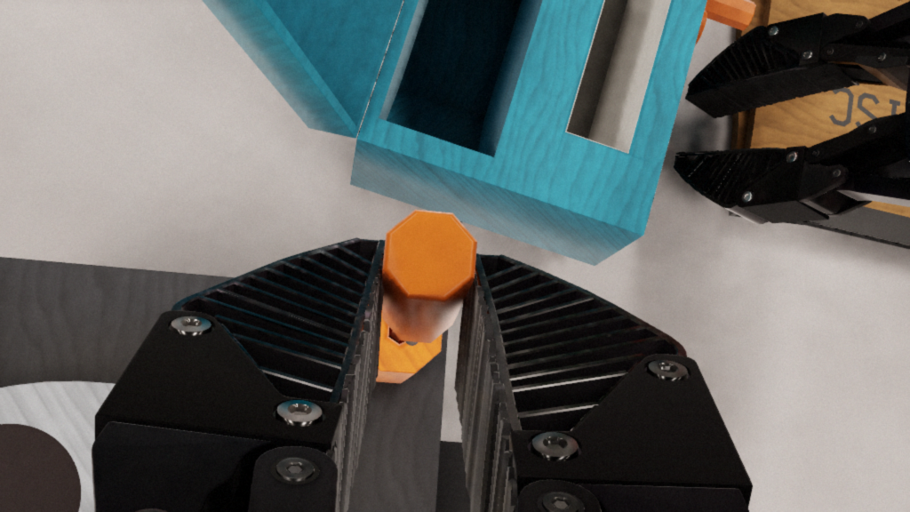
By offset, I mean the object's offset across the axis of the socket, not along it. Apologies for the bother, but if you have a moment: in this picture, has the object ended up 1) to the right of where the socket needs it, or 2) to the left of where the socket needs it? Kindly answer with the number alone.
1
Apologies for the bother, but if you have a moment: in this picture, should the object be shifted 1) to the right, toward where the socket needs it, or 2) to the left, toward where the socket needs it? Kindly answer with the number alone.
2
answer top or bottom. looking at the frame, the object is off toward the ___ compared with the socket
bottom
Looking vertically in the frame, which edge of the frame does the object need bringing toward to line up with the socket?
The top edge
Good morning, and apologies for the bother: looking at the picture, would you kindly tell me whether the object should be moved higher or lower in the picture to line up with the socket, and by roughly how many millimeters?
Higher, by 4.1 mm
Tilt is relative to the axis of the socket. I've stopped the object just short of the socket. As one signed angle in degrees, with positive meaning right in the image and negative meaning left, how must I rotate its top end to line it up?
4°
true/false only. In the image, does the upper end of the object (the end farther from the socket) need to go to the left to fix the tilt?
false
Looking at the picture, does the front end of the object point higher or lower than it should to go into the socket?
lower
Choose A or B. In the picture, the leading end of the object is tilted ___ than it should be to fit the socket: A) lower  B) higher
A
